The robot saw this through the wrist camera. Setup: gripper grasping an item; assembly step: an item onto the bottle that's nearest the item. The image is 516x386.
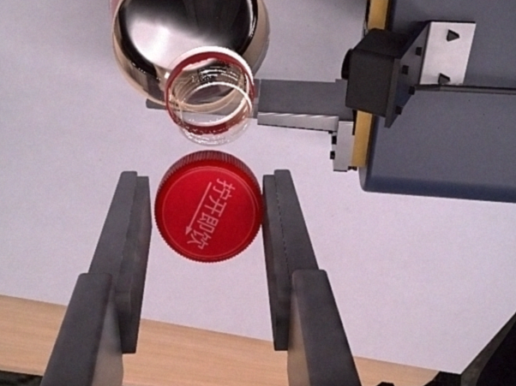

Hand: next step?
Tilt the item's back end 3.7° right and 24.5° to the far side, pivoting on its leading end. Shift the item 0.0086 m right and 0.0046 m to the near side. Then guide it straight on.
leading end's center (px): [209, 200]
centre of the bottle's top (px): [215, 115]
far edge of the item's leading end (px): [221, 248]
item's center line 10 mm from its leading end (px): [208, 210]
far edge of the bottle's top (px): [223, 145]
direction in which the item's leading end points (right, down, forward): [-0.03, -0.21, 0.98]
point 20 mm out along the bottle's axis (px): [226, 149]
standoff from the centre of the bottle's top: 0.0355 m
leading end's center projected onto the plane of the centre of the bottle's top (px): [193, 133]
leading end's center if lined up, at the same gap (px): [235, 180]
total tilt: 24.7°
